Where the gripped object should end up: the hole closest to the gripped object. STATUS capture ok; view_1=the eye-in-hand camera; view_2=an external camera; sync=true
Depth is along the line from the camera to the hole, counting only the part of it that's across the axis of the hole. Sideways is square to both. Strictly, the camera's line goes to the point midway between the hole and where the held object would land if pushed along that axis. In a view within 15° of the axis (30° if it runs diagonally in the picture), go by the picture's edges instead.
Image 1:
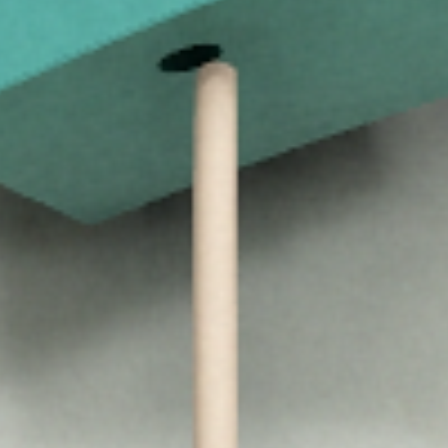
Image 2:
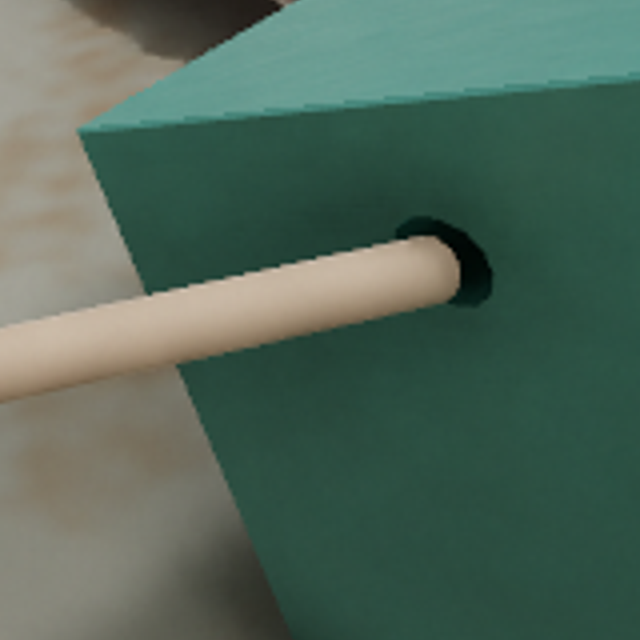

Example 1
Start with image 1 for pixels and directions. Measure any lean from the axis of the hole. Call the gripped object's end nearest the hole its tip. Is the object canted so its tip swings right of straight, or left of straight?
Right
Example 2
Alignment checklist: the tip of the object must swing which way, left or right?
left
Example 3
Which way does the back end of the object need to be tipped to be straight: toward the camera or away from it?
The back end needs to be tipped away from the camera.
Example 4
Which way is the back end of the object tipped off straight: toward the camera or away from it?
The back end is tipped toward the camera.
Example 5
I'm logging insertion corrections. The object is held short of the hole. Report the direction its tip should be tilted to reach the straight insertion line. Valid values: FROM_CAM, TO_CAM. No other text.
TO_CAM
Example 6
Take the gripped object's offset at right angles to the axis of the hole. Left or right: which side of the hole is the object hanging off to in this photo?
right
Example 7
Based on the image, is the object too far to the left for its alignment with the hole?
No
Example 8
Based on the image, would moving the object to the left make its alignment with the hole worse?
No
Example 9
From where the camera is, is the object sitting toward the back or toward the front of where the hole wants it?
front
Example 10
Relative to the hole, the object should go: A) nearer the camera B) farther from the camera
B
